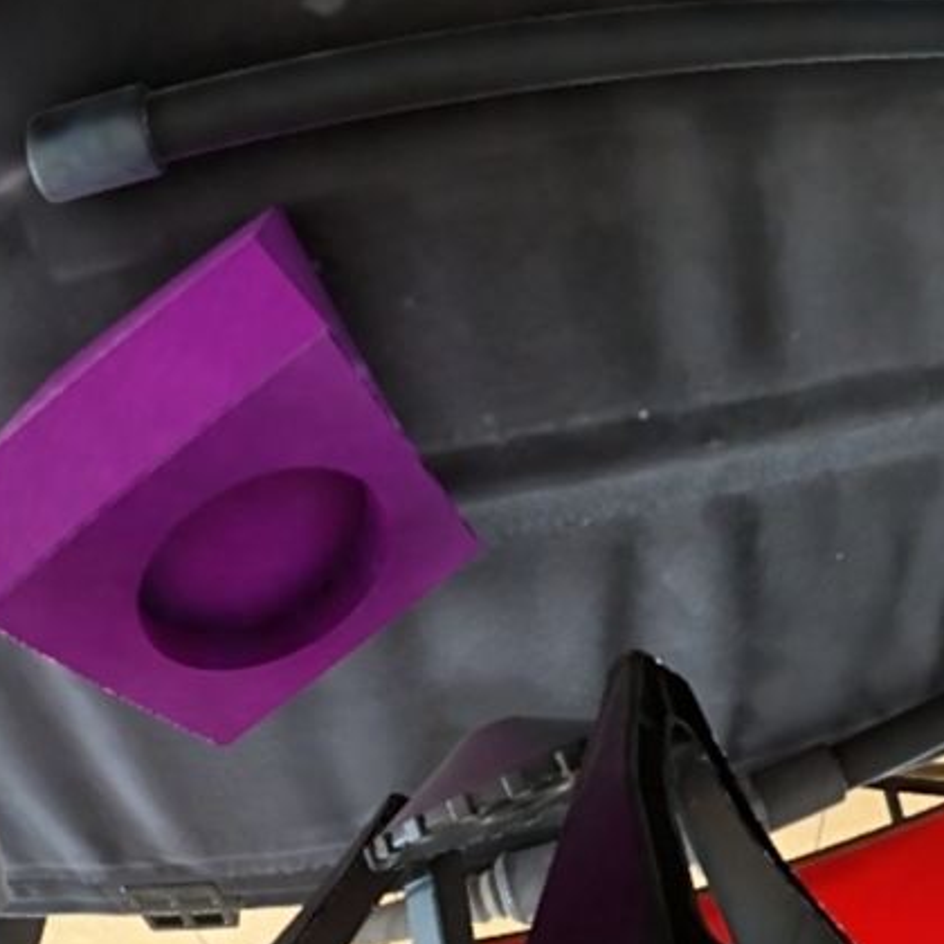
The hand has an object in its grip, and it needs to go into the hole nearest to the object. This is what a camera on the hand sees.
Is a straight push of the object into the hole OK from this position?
Not yet. Tilt the object's back end 11° right and 12° closer to the camera, pivoting on its leading end. Move the object 16.6 mm left and 27.4 mm closer to the camera. Then slide it straight in.
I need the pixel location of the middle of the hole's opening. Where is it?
x=269, y=578
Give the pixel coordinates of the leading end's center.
x=491, y=729
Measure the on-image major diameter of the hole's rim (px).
273 px
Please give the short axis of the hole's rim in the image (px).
177 px
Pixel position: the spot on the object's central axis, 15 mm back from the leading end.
x=528, y=810
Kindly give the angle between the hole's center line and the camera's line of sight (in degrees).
51°
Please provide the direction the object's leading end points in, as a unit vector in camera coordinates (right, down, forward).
[-0.39, -0.77, 0.51]
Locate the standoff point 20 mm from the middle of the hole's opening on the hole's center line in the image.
x=323, y=671
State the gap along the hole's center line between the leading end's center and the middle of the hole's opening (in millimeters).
30.5 mm
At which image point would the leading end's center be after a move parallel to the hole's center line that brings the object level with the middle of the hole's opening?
x=402, y=605
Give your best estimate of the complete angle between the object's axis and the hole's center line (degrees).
16°
